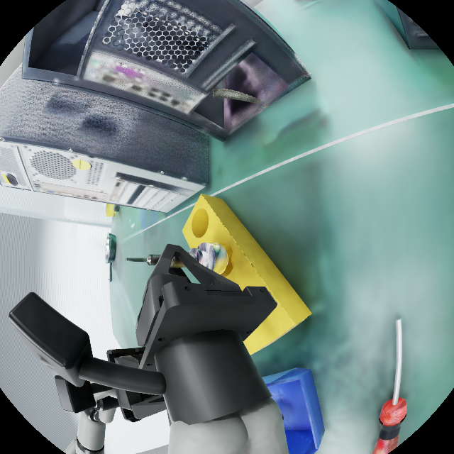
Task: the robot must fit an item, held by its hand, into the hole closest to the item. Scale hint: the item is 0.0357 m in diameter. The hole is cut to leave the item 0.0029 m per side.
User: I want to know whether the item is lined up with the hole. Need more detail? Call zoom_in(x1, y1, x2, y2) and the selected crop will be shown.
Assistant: zoom_in(100, 170, 260, 330)
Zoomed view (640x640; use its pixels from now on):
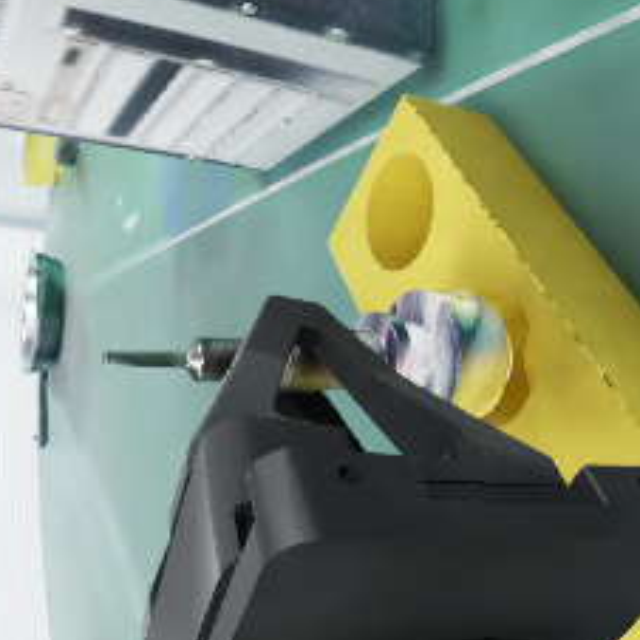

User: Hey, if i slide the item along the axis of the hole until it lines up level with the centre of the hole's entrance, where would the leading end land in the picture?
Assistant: x=494, y=355

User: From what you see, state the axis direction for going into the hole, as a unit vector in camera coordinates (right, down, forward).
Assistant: [0.74, 0.11, 0.67]

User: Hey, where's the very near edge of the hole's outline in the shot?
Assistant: x=536, y=358

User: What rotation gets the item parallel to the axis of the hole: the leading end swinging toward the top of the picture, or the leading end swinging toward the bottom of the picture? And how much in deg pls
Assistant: 1 degree down

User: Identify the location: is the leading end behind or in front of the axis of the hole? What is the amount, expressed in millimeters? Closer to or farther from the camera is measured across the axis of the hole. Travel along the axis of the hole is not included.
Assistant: 3.9 mm in front

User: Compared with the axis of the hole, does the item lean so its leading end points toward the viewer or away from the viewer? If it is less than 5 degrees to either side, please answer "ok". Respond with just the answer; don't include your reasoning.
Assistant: ok

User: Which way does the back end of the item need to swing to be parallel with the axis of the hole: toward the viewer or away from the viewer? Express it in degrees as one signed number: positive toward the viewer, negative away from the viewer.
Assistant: -1

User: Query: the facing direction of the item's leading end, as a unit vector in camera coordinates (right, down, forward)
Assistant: [0.72, 0.09, 0.69]

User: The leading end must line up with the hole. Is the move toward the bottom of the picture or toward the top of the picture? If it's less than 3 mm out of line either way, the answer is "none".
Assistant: none

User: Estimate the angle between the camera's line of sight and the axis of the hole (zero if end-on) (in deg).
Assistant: 49

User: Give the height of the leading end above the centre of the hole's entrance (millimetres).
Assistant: 5.0

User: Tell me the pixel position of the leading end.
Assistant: x=481, y=355

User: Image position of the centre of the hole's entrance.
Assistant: x=485, y=358
